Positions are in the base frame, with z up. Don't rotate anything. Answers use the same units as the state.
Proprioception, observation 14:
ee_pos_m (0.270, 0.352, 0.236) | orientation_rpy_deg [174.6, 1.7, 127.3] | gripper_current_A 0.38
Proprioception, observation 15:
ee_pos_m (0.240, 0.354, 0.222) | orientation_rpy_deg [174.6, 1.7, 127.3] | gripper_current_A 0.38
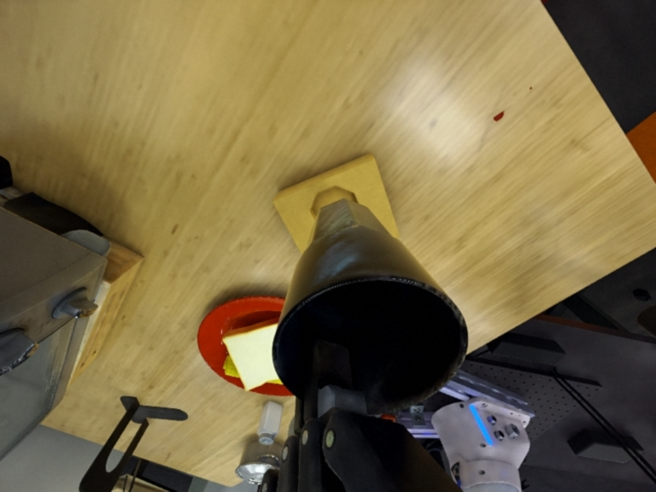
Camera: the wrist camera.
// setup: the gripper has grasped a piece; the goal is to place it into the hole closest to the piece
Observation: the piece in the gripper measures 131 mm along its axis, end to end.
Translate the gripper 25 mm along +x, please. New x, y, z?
(0.265, 0.354, 0.222)
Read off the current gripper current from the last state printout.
0.38 A
